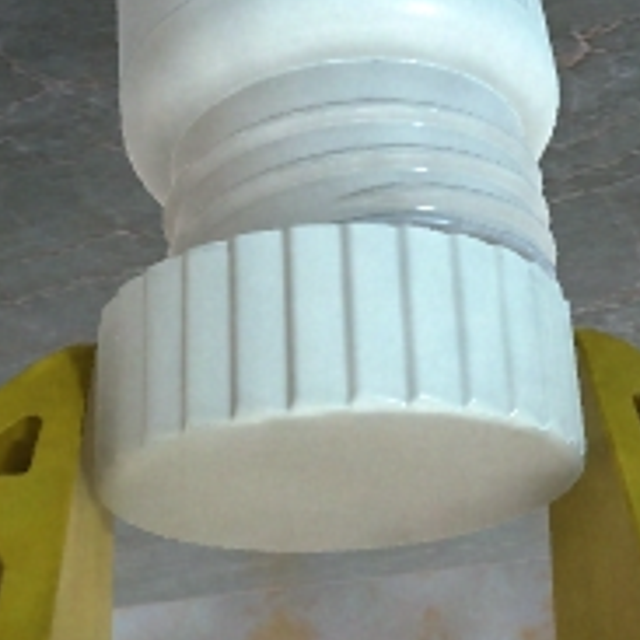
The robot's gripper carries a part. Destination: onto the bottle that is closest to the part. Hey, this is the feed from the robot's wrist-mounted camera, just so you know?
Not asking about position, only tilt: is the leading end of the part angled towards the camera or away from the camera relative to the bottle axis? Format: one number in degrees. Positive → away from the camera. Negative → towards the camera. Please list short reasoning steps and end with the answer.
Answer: If it were straight, the part would be seen about 66° from end-on
It's seen about 66° from end-on
Its tail end leans 66 - 66 = 0°
Answer: 0

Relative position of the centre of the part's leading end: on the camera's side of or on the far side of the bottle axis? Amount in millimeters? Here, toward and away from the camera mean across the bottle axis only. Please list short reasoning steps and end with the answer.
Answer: Leading end at (338, 335), bottle at (369, 321)
Gap along the axis ≈ 2.5 mm
Pushed straight on, it lands at (335, 310)
Its miss has a component of 14.7 px towards the camera
Scale that way ≈ 4.58 px/mm
Offset = 14.7 / 4.58 = 3.2 mm
Answer: camera's side, 3.2 mm
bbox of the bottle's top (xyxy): [175, 226, 559, 394]
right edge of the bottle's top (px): (559, 299)
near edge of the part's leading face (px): (321, 222)
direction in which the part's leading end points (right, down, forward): [-0.08, -0.91, 0.41]
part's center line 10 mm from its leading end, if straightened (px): (350, 440)
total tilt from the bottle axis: 4°
